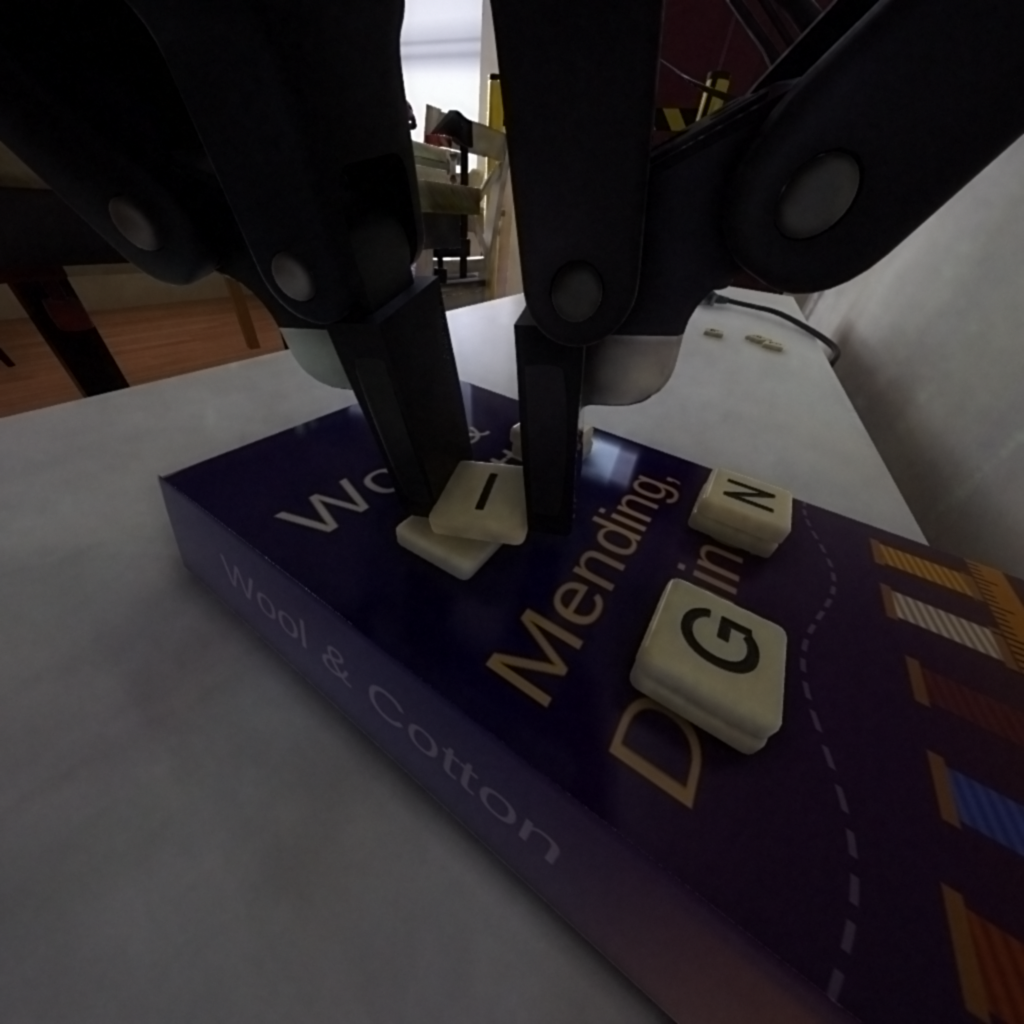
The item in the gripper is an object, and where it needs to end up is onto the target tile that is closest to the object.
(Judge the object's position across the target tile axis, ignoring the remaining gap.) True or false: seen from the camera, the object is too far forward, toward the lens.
False

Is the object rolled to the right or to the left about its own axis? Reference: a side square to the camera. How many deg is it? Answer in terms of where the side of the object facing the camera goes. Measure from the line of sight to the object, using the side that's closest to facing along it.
left, 22 deg

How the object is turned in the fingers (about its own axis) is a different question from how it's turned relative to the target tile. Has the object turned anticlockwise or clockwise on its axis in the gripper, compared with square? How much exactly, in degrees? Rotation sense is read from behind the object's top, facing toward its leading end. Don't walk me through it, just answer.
anticlockwise, 1 deg

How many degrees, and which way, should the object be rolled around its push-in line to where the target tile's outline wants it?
18° clockwise.

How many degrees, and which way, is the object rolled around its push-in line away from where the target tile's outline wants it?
18° counterclockwise.

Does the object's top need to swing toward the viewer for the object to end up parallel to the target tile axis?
no

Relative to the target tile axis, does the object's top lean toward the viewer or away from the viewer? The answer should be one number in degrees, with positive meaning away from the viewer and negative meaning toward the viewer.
-5

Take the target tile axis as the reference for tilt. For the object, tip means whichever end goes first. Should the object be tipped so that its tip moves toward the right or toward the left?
Its tip should move toward the left.

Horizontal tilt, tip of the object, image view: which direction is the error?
Right

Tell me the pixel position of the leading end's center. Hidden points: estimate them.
(488, 505)

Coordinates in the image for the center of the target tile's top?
(457, 521)

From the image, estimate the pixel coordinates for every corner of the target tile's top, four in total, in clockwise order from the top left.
(391, 527), (450, 484), (518, 516), (466, 569)

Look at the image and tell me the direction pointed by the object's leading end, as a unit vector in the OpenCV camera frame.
[0.06, 0.70, 0.71]

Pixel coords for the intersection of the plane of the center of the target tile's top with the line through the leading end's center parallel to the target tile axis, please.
(487, 520)
